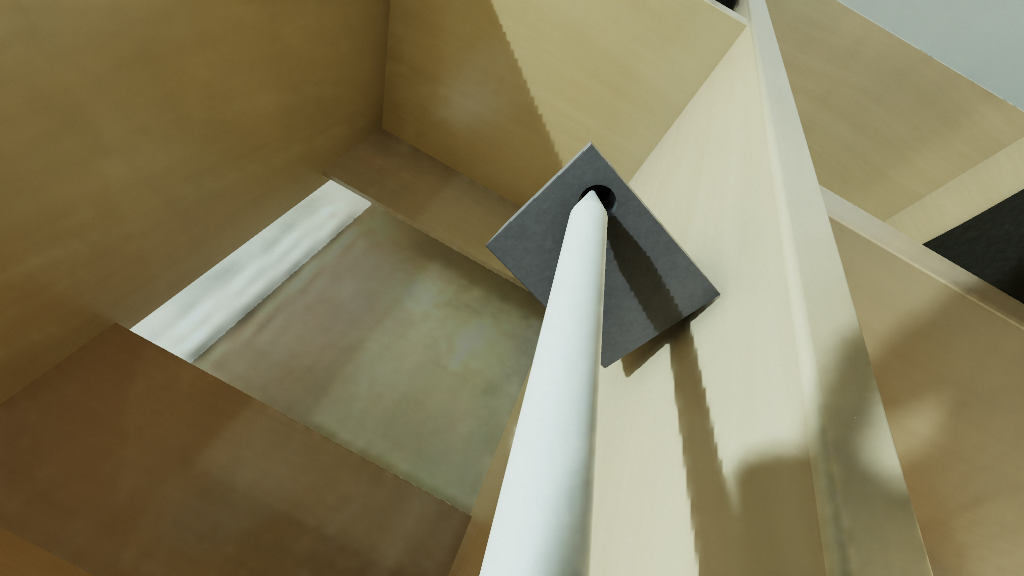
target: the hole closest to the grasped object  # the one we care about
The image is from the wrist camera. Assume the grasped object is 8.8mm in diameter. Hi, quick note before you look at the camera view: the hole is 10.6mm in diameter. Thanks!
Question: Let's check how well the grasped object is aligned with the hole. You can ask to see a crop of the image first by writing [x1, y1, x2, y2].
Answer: [530, 110, 640, 220]
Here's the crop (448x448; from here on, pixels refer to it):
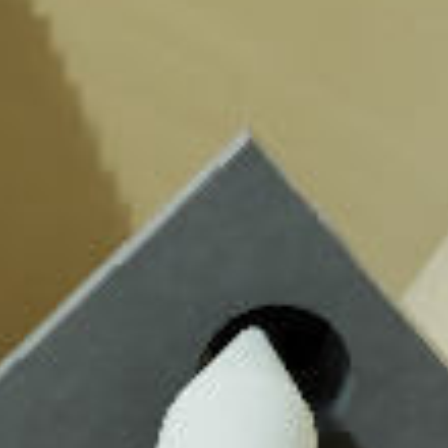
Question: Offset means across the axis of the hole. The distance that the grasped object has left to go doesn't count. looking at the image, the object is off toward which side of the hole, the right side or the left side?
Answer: the left side
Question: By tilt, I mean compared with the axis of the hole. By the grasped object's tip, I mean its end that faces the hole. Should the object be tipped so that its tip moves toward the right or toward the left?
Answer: Its tip should move toward the left.
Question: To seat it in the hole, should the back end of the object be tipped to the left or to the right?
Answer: right
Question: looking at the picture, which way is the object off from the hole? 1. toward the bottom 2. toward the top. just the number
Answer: 2
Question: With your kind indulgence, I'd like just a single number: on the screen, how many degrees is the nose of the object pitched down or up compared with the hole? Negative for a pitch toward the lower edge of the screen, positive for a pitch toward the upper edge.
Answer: +11.7°
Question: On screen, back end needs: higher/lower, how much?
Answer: Higher, 11.7°
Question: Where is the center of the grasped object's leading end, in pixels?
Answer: (252, 338)
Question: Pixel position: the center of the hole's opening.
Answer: (273, 383)
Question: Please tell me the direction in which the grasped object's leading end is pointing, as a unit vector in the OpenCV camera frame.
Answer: [0.22, -0.56, 0.80]
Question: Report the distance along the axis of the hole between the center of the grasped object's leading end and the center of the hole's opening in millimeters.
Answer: Can't tell exactly from nearly end-on: probably 0 to 8 mm. A look from the side would help.
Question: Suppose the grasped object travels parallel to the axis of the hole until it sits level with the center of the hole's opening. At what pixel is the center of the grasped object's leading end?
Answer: (252, 335)
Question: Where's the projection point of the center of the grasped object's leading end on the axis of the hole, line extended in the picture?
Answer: (273, 387)
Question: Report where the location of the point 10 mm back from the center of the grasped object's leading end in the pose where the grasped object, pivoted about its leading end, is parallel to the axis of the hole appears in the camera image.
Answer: (254, 363)
